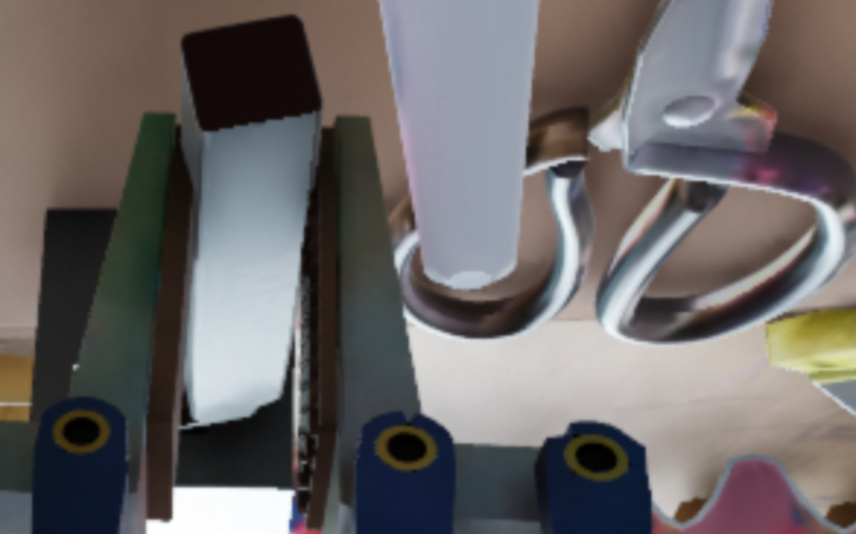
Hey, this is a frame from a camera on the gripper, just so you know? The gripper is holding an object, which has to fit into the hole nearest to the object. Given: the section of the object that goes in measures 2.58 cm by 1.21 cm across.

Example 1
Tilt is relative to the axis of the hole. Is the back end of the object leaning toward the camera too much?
Yes
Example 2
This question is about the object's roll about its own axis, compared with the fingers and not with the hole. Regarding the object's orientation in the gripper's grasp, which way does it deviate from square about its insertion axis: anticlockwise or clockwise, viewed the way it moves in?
Anticlockwise
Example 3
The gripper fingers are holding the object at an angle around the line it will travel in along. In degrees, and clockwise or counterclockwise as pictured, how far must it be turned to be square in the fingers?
15 degrees, clockwise
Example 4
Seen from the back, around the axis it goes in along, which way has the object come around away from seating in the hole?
Counterclockwise
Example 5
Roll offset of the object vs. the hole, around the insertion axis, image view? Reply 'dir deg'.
ccw 13
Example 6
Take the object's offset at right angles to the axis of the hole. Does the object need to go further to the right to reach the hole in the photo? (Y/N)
N
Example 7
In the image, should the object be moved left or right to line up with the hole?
Left
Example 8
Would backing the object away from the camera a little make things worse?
No
